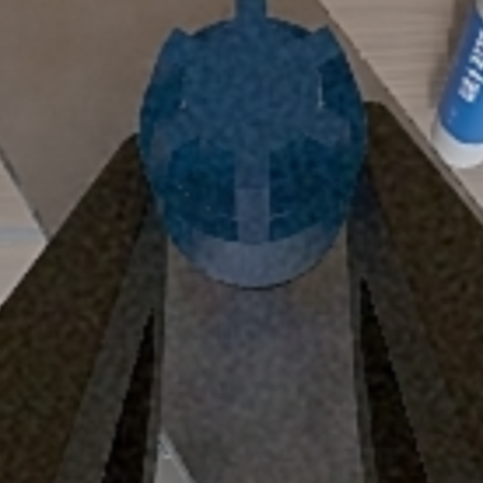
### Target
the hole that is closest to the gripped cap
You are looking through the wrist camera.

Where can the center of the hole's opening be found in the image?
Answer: (255, 198)
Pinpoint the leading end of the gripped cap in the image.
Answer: (254, 185)
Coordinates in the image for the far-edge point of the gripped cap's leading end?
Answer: (254, 91)
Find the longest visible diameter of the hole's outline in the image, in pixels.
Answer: 177
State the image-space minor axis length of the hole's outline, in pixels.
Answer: 174
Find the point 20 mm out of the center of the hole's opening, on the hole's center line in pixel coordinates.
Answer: (256, 136)
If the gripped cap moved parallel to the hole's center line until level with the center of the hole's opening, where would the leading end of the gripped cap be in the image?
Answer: (254, 255)
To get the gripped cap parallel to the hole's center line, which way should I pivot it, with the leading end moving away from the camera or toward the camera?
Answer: Toward
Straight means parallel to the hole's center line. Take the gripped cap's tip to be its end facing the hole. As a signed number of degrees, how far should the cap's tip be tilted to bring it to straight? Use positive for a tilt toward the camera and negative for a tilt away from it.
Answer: +3°
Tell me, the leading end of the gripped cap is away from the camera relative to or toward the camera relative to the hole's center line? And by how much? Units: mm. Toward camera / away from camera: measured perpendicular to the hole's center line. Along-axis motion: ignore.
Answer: 6 mm toward
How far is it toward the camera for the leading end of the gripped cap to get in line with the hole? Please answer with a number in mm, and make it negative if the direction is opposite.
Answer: -6
